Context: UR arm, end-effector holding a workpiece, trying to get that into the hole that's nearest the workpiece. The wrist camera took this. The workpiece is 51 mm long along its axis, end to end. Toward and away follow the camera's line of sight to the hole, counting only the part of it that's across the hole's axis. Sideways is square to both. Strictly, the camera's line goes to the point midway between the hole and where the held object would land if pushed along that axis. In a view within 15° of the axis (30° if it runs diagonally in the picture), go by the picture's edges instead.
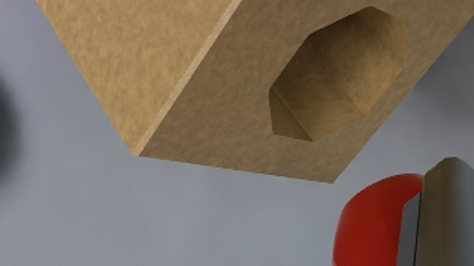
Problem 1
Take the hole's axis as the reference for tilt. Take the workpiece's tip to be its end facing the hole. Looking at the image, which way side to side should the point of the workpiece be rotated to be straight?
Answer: Left

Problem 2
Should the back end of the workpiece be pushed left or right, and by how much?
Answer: Right, 12°

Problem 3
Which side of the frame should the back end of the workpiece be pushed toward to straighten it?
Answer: Right

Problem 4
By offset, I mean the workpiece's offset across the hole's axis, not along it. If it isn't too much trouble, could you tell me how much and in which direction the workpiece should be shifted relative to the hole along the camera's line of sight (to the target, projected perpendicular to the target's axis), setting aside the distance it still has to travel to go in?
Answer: 2.4 mm toward the camera

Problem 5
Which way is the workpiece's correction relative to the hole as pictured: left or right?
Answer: Right
